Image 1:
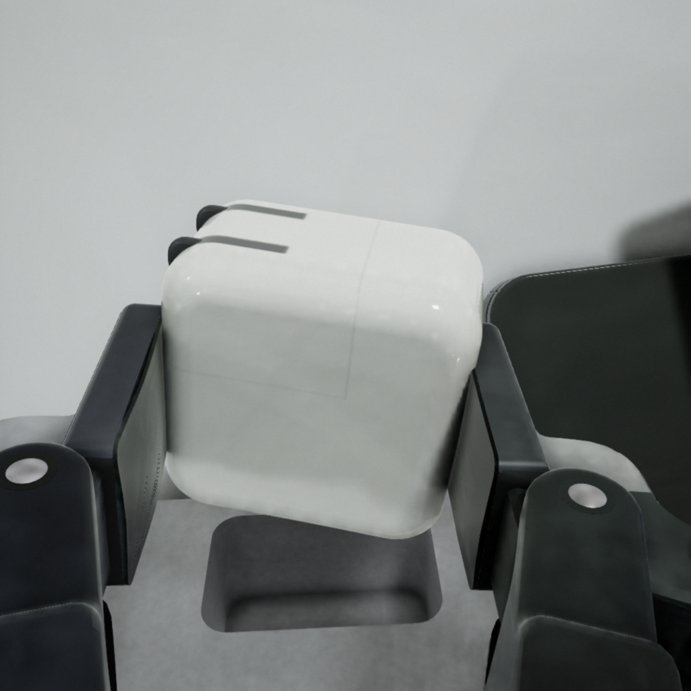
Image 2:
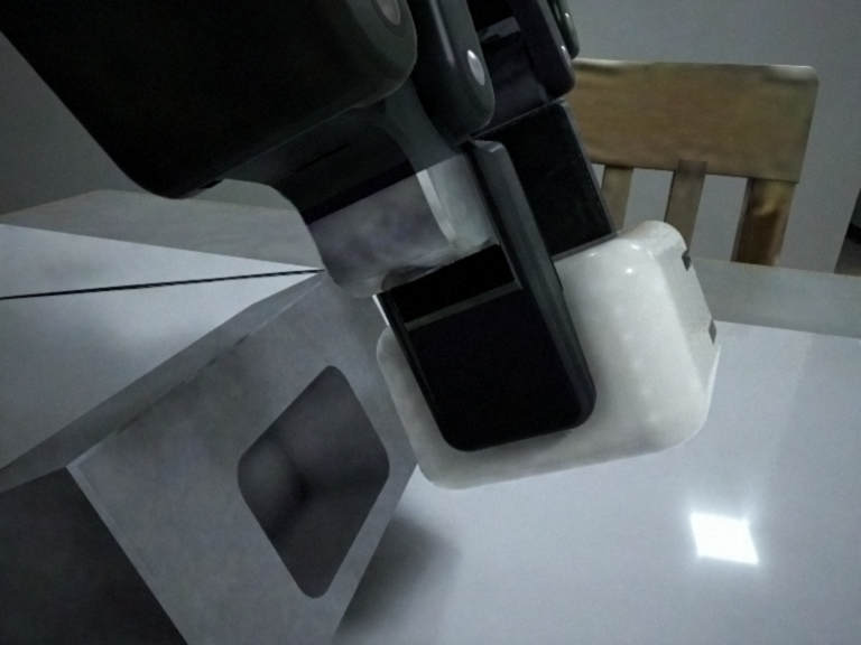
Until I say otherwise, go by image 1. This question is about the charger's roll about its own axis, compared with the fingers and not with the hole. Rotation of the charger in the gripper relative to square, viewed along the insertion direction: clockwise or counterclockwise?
Clockwise
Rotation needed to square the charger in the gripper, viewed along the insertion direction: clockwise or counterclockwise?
Counterclockwise
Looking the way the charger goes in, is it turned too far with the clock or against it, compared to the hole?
With it
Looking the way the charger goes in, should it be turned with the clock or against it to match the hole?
Against it
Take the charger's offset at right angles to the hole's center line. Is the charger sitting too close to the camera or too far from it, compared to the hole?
Too close
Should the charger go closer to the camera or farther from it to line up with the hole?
Farther
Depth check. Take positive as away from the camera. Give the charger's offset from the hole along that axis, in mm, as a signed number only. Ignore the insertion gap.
-9.1
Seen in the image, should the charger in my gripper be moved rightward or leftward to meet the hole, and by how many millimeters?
Rightward, 0.8 mm
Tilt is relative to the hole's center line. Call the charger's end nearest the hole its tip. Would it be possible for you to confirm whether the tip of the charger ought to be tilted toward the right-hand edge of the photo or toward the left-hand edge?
It ought to be tilted toward the right-hand edge.
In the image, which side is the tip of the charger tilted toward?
Left
